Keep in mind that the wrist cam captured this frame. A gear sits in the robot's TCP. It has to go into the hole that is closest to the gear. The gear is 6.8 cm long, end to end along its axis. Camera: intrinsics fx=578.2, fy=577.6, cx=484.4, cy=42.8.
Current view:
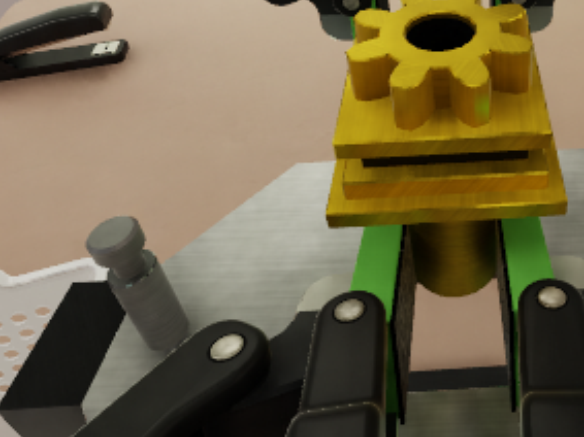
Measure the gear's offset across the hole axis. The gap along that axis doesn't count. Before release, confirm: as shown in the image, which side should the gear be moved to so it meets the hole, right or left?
Left
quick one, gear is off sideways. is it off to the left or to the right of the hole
to the right
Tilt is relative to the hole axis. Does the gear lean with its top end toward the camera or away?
toward
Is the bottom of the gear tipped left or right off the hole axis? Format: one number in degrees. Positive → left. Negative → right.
0
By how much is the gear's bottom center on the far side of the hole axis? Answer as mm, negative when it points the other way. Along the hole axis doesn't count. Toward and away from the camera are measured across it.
6.5
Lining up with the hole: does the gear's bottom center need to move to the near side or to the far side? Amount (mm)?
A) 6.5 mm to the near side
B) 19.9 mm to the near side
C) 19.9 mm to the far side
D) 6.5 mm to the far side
A
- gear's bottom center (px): (455, 256)
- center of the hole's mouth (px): (450, 313)
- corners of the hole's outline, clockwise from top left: (383, 255), (515, 247), (531, 384), (368, 394)
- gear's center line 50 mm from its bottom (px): (445, 105)
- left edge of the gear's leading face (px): (411, 261)
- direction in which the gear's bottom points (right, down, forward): [0.01, 0.81, 0.58]
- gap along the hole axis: 13.3 mm
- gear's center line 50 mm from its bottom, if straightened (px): (444, 97)
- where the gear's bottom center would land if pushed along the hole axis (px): (458, 288)
